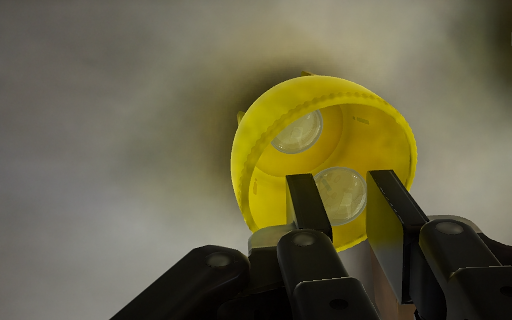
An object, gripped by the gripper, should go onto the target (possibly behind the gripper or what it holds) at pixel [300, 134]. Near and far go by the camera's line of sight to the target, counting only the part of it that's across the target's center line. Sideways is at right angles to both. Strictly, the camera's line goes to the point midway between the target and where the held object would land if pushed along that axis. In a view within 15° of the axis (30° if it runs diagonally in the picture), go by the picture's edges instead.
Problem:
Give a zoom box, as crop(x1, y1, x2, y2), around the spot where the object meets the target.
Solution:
crop(210, 80, 390, 260)
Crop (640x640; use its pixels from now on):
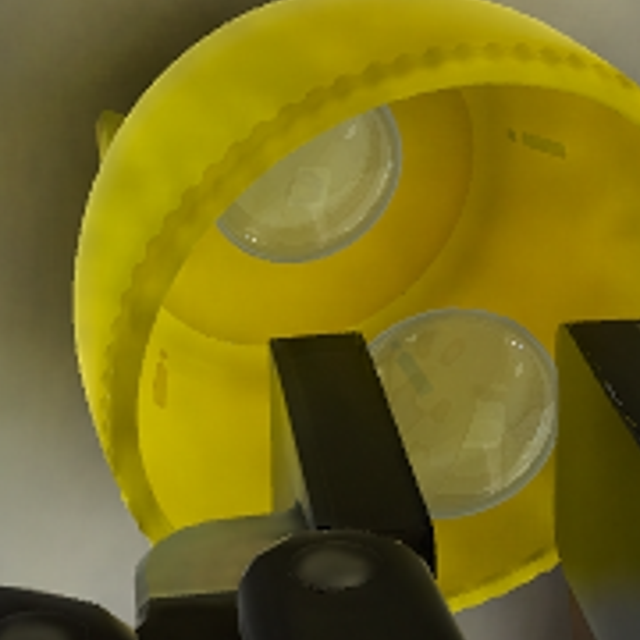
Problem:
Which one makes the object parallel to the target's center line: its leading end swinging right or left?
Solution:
left
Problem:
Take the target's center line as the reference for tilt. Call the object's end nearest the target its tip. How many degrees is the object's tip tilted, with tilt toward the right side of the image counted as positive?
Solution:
12°
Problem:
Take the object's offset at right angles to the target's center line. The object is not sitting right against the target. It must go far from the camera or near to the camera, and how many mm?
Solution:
Near to the camera, by 1.6 mm.
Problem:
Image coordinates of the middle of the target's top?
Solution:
[322, 192]
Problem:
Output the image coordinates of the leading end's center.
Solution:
[442, 396]
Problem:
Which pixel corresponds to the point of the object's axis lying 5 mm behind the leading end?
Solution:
[453, 433]
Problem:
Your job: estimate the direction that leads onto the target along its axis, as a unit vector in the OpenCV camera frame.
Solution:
[-0.29, -0.50, 0.82]
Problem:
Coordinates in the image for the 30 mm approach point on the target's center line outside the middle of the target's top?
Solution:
[449, 360]
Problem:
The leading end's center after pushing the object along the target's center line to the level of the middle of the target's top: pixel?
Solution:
[311, 218]
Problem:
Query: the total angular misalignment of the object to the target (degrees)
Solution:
13°
